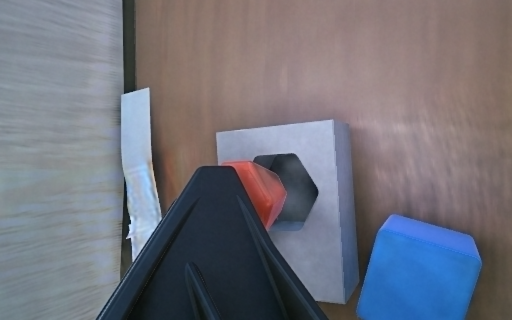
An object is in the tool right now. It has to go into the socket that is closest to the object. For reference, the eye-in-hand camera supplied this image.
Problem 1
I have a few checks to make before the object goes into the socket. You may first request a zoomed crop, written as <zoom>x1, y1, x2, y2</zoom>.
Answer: <zoom>220, 90, 390, 260</zoom>
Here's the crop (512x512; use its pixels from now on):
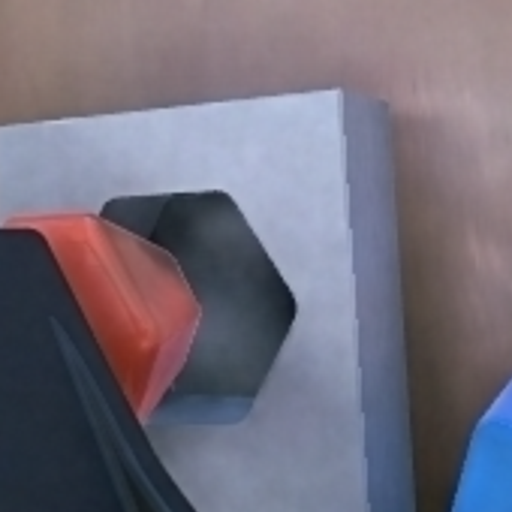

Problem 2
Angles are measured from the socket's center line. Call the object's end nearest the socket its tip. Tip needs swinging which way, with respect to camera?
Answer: Away from the camera.

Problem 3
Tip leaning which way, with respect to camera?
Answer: Toward the camera.
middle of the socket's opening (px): (172, 308)
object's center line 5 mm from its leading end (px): (123, 315)
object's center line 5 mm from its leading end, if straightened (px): (135, 312)
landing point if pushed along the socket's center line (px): (169, 304)
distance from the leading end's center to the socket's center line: 0.7 mm
